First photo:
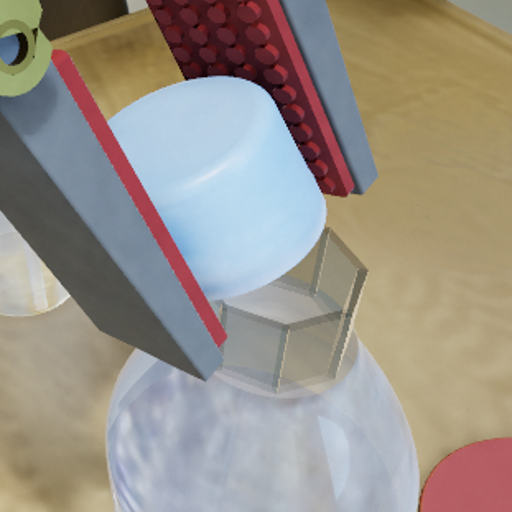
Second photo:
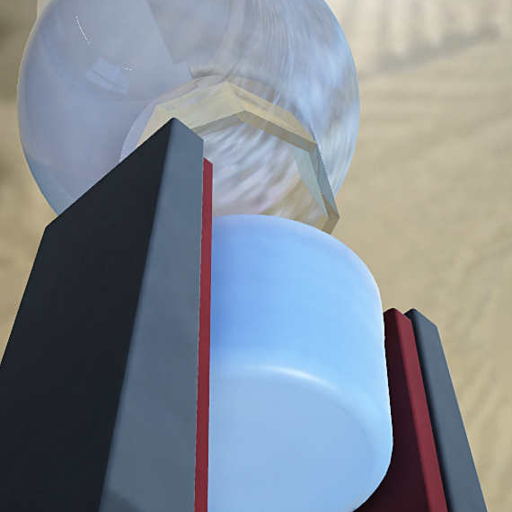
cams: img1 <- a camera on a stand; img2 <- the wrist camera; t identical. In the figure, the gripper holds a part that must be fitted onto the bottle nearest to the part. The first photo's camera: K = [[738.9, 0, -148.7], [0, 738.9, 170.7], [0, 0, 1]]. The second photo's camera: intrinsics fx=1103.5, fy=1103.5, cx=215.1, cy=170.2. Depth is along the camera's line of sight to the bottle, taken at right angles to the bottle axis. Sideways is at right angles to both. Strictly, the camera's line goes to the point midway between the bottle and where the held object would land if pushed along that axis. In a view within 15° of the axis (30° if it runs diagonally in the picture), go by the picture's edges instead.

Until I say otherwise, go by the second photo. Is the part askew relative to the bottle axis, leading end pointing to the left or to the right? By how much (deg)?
Right, 16 deg
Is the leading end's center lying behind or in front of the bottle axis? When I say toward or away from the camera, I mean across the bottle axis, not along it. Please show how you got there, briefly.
The second photo: leading end at [247, 309], bottle at [236, 213]
The first photo: leading end at [220, 233], bottle at [276, 267]
Let g be the gap along the axis, d the offset away from the second photo's camera, and s the offset to the right in the second photo
s ≈ -3.2 mm
In the second photo it looks 11.1 mm out along the axis: 0.34 g + 0.94 d + 0.03 s = 11.1
In the first photo it looks 4.0 mm out along the axis: 0.65 g - 0.47 d - 0.6 s = 4.0
Solving: g = 9.4 mm, d = 8.5 mm
Answer: Behind
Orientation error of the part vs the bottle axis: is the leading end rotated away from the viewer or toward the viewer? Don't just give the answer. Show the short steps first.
Leading end at [247, 309]
20 mm back along its center line: [245, 444]
If it were straight, that would be at [276, 385]
The difference has a component of 51.5 px away from the viewer
At about 8.49 px/mm, that's 51.5 / 8.49 = 6.1 mm
Its rear end leans asin(6.1 / 20) = 18° that way, so its leading end points toward the viewer
Answer: Toward
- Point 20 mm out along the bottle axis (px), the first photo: [288, 184]
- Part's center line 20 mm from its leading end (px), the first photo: [170, 144]
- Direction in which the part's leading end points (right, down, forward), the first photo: [0.58, 0.74, 0.35]
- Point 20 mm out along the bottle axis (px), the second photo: [261, 270]
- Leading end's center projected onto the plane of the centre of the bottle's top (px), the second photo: [237, 281]
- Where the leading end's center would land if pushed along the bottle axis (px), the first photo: [218, 269]
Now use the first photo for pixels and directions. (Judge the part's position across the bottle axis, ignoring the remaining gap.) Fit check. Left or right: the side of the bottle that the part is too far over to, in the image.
Left
